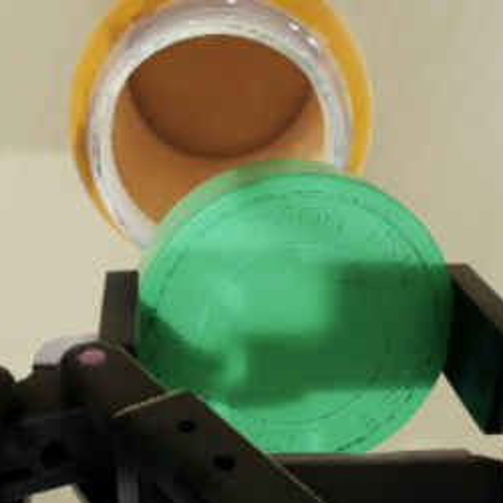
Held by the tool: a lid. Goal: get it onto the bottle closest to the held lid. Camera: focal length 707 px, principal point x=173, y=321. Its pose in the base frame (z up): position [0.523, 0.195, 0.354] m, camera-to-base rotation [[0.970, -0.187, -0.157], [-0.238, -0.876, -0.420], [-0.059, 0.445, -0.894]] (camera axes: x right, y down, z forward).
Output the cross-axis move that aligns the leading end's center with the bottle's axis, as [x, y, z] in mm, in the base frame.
[-8.2, 32.8, 0.0]

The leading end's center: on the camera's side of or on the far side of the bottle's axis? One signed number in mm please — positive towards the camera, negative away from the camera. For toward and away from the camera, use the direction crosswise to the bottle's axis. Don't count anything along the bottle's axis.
-31.9

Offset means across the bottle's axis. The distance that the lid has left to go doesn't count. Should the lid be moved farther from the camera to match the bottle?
No

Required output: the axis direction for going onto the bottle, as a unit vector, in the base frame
[0.00, 0.00, -1.00]

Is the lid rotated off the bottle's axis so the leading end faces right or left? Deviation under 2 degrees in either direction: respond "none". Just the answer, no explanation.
Left

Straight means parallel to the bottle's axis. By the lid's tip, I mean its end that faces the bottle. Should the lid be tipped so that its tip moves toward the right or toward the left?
Its tip should move toward the right.

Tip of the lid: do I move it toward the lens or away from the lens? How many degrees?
Toward the lens, 4°

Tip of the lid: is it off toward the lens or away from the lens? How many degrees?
Away from the lens, 4°

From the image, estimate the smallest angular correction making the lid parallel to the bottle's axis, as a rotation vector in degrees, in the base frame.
[3, -7, 0]
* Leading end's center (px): x=278, y=308
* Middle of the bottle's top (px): x=216, y=160
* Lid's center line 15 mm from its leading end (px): x=291, y=332
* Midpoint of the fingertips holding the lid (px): x=277, y=293
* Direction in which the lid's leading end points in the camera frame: [-0.05, -0.37, 0.93]
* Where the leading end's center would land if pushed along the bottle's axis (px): x=272, y=274
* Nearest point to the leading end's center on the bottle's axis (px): x=215, y=183
